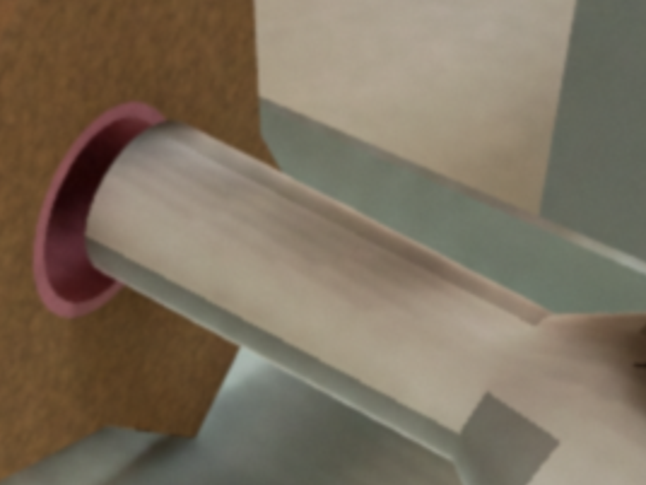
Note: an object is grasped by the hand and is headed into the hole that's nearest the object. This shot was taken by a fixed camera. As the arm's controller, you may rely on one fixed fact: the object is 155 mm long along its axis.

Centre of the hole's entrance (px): (109, 209)
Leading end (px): (142, 195)
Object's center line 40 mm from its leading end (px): (514, 400)
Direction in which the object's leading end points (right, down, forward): [-0.77, -0.43, 0.46]
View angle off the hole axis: 61°
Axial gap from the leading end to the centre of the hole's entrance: 2 mm
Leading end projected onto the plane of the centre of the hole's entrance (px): (121, 186)
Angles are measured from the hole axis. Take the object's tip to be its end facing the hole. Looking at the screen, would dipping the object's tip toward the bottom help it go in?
Yes
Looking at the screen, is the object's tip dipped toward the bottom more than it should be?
No
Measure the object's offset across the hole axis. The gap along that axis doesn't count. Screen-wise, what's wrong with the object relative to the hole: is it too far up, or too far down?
It's too far up on the screen.
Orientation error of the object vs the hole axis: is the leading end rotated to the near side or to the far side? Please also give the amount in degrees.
Far side, 1°
